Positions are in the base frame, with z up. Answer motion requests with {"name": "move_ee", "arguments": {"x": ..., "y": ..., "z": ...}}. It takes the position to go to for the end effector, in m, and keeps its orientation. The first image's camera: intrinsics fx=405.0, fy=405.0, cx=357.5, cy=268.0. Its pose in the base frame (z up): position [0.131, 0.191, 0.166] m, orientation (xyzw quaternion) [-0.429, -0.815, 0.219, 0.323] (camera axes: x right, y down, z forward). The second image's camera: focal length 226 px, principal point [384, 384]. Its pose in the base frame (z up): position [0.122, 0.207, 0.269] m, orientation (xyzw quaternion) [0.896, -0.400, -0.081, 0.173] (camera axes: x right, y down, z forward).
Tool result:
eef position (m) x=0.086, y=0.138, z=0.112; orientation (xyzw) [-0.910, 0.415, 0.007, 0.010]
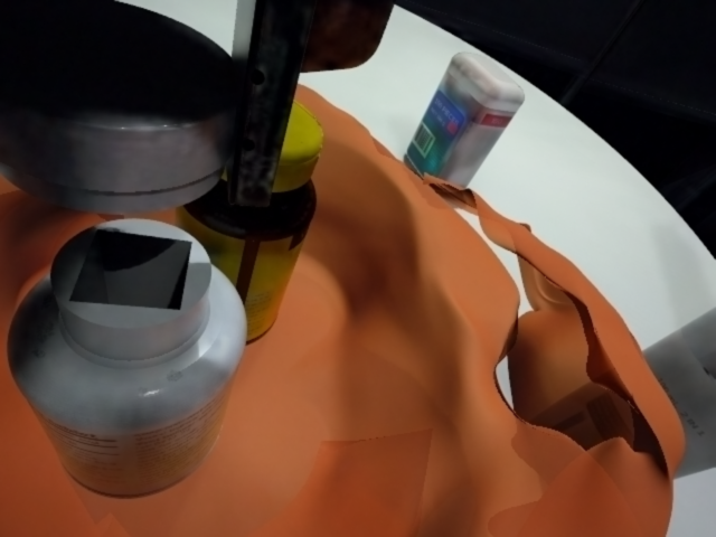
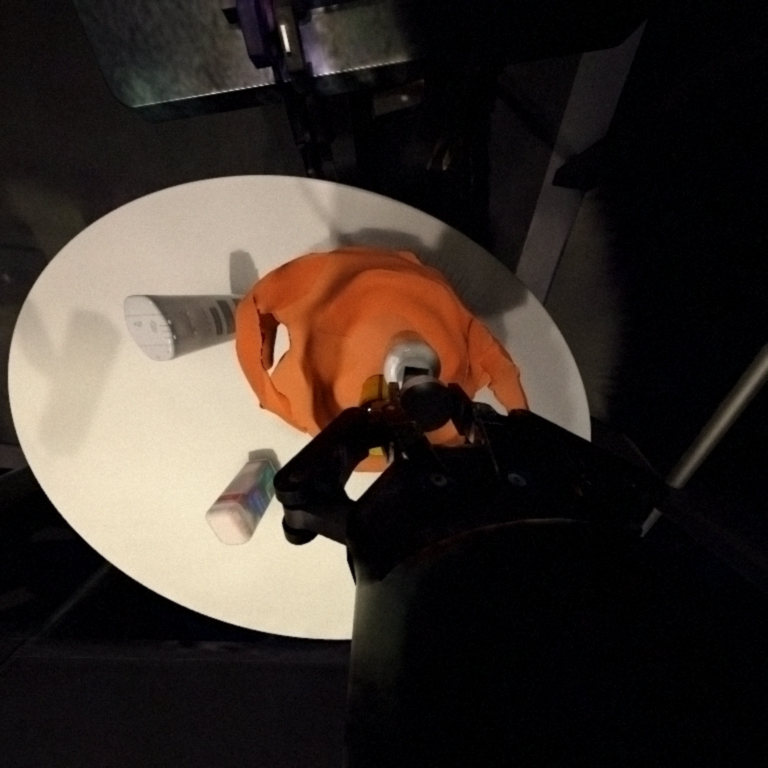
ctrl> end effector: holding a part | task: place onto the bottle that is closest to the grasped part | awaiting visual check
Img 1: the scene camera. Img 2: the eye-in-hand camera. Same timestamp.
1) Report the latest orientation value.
[-0.910, 0.415, 0.007, 0.010]
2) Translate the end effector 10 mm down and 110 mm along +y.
{"name": "move_ee", "arguments": {"x": 0.086, "y": 0.248, "z": 0.102}}
